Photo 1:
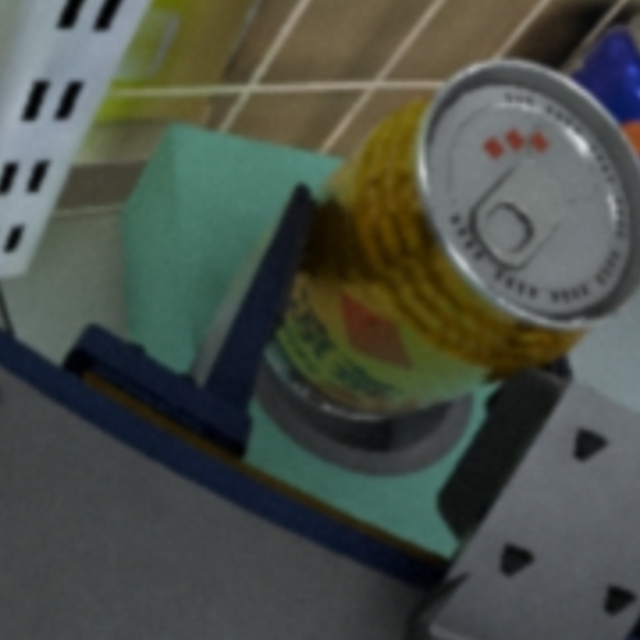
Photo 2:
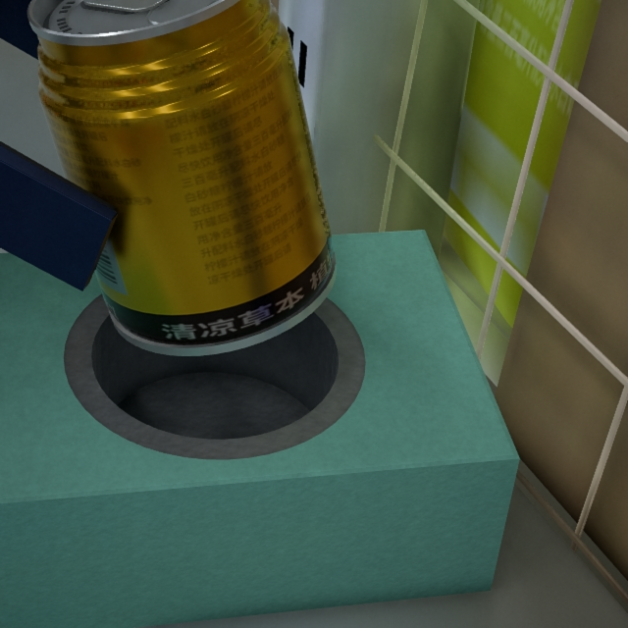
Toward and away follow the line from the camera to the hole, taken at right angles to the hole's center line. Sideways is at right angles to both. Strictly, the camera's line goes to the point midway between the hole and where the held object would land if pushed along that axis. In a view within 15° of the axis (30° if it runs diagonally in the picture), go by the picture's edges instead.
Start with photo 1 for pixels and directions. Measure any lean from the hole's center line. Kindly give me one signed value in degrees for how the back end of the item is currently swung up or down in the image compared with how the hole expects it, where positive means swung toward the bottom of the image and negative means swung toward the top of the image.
+6°
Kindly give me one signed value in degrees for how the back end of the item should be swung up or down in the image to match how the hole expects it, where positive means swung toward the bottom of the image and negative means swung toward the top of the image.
-6°
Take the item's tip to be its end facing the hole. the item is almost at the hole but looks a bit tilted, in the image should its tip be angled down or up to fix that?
its tip should be angled down.
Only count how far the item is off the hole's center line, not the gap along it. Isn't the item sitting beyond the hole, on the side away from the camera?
No
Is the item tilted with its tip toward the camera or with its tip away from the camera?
It's tilted 14° with its tip away from the camera.
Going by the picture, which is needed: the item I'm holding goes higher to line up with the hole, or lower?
lower
